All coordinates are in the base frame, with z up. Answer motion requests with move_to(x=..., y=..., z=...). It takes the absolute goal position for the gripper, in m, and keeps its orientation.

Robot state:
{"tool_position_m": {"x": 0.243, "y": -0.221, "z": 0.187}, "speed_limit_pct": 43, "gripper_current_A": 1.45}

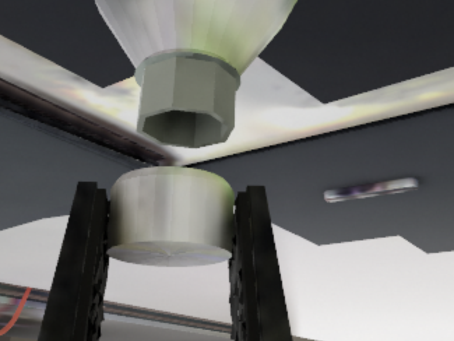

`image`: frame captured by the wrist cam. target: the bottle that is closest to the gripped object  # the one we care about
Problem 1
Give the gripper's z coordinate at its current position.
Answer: 0.187 m

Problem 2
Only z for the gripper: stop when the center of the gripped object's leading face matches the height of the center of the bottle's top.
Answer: move_to(x=0.243, y=-0.221, z=0.176)
